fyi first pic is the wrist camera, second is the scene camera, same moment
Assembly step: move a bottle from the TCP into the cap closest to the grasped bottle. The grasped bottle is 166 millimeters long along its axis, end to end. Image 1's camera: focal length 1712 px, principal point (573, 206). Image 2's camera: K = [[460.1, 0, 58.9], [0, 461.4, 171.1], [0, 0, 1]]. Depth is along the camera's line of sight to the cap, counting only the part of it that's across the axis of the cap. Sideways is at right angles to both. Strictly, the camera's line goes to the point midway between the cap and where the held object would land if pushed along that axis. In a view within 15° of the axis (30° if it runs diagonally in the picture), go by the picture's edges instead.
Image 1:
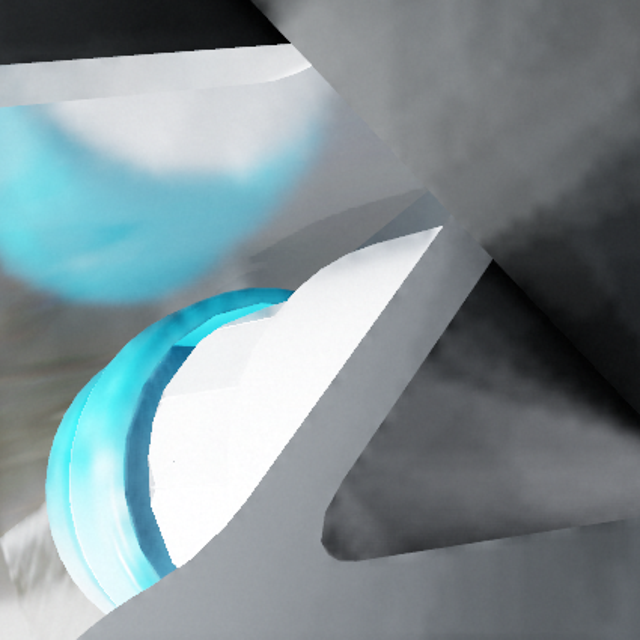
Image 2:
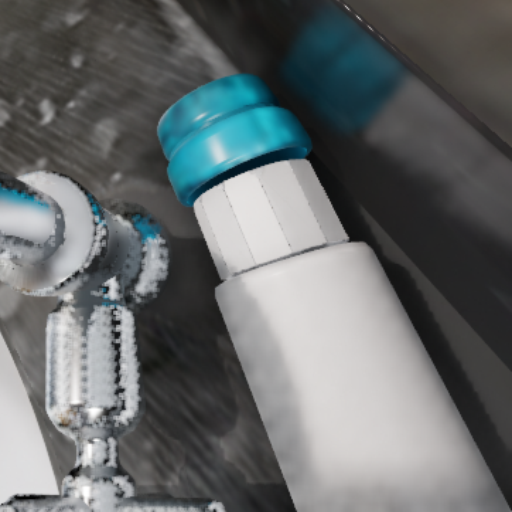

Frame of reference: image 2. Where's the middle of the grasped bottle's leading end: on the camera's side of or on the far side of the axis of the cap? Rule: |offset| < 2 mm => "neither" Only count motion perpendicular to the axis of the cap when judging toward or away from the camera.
neither

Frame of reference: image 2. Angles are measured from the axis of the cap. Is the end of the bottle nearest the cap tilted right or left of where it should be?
right

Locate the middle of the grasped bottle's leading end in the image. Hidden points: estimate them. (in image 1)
(297, 464)

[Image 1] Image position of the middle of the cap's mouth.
(284, 468)

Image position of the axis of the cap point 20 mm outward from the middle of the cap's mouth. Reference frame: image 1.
(380, 450)

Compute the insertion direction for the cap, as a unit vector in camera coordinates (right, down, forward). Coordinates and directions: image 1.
[-0.59, 0.21, 0.78]

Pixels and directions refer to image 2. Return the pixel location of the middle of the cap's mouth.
(245, 178)

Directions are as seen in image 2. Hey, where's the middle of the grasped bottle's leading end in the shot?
(249, 186)

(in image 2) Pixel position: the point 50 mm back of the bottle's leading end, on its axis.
(332, 370)

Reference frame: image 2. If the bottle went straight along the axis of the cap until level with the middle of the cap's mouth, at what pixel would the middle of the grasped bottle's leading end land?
(245, 178)

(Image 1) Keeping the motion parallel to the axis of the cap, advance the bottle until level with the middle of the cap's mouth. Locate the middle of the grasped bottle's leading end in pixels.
(286, 466)

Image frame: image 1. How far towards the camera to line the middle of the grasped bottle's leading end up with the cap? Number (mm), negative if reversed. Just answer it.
0.3
